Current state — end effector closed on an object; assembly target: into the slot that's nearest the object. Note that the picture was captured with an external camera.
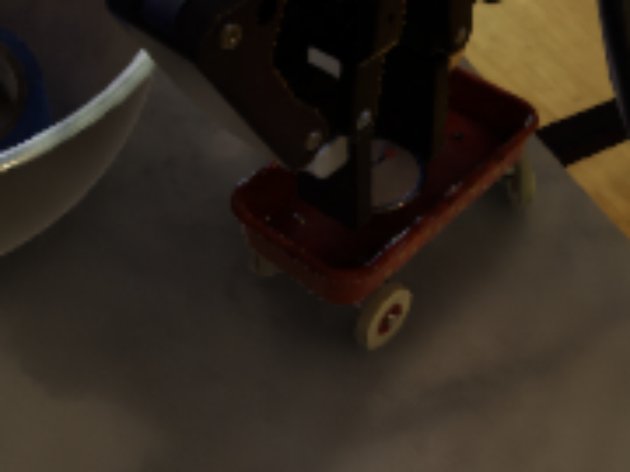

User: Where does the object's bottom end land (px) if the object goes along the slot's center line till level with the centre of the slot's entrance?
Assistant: [370, 191]
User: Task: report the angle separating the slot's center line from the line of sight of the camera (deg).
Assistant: 49 degrees
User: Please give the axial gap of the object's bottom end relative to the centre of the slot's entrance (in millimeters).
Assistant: 6.4 mm
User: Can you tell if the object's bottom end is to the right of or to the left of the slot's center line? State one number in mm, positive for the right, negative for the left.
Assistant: -6.3
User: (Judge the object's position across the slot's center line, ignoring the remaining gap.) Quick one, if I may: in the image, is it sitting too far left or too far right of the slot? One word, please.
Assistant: left
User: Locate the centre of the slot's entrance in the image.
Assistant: [394, 154]
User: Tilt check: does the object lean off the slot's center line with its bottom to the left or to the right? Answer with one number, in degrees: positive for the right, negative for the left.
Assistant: 4
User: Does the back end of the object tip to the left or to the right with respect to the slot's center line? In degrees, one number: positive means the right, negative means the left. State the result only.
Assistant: -4
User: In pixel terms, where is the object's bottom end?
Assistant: [371, 174]
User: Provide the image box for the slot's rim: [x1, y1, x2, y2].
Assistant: [228, 57, 540, 278]
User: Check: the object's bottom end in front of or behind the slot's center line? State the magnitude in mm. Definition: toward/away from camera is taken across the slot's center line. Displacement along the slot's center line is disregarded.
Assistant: in front, 17.2 mm
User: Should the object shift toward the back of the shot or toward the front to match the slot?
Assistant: Toward the back
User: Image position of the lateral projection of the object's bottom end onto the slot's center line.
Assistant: [396, 137]
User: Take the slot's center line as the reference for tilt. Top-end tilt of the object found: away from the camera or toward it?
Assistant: The top end is tilted 4° toward the camera.
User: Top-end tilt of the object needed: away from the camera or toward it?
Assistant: The top end needs tilting 4° away from the camera.
